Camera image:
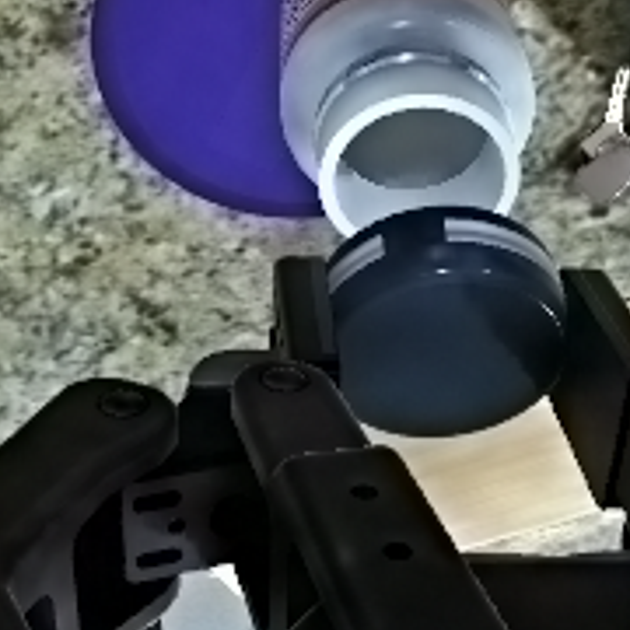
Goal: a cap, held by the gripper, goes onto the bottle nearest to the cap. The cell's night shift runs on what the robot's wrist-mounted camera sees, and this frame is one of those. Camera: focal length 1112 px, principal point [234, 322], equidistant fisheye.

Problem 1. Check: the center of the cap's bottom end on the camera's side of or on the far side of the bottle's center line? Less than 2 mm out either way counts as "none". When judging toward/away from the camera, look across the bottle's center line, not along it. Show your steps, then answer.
Leading end at [436, 297], bottle at [420, 181]
Gap along the axis ≈ 31.3 mm
Pushed straight on, it lands at [420, 181]
Its miss has a component of 0.1 px towards the camera
Scale that way ≈ 4.56 px/mm
Offset = 0.1 / 4.56 = 0.0 mm
Answer: none
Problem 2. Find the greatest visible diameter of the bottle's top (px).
203 px
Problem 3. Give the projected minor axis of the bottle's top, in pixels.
164 px
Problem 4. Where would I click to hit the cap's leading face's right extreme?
[557, 279]
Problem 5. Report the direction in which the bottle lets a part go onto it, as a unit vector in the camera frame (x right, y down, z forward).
[0.05, -0.68, 0.74]
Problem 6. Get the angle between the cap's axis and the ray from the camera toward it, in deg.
46 deg
